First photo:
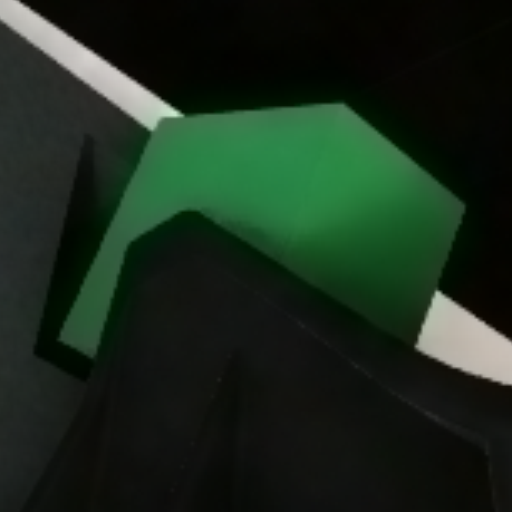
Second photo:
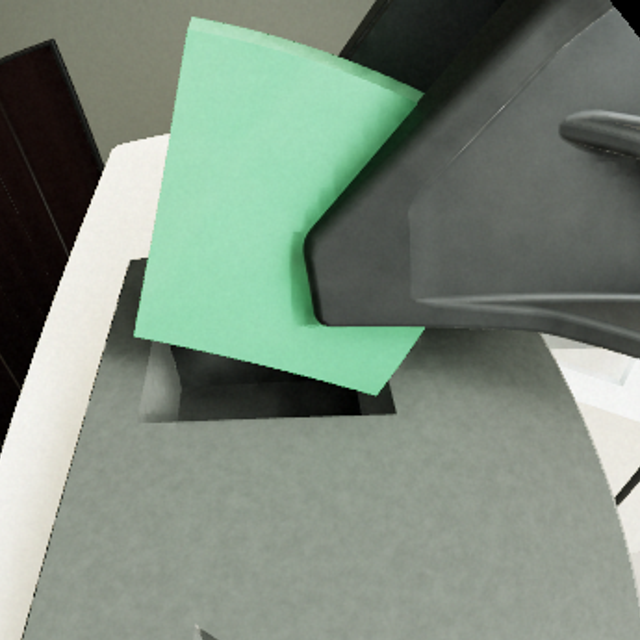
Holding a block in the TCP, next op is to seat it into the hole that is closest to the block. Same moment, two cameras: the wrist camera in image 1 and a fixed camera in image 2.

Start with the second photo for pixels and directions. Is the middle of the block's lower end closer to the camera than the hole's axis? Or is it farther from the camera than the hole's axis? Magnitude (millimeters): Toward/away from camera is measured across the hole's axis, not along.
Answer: 0.3 mm farther
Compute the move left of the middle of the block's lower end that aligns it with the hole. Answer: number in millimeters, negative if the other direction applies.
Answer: 0.2
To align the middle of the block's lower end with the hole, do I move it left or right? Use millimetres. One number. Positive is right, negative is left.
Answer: -0.2
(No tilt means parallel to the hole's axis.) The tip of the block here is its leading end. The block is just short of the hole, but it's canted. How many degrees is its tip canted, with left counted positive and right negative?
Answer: +23°
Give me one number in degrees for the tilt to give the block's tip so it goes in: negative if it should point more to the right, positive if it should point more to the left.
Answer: -23°
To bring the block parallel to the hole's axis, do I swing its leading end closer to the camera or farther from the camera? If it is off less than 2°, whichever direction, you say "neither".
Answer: neither
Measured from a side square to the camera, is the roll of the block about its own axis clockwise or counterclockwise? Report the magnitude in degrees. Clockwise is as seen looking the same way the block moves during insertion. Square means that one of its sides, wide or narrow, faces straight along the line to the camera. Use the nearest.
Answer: 16° counterclockwise
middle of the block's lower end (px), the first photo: (174, 265)
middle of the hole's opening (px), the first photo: (133, 280)
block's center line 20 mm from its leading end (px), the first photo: (259, 274)
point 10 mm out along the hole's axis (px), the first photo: (178, 261)
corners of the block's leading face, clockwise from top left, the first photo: (159, 117), (275, 201), (188, 410), (56, 339)
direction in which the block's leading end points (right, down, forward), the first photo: [-0.59, 0.00, 0.81]
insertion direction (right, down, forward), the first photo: [-0.71, 0.34, 0.62]
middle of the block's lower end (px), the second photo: (259, 306)
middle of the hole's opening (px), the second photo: (263, 349)
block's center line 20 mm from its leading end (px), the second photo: (302, 194)
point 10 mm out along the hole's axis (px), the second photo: (257, 301)
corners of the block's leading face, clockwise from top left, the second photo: (153, 238), (346, 289), (376, 396), (133, 336)
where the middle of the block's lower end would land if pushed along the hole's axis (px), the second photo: (263, 348)
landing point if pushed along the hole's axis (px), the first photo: (134, 282)
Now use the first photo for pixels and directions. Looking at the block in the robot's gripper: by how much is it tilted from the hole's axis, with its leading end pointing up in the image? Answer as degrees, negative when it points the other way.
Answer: 16
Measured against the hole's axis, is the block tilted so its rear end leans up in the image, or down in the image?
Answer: down
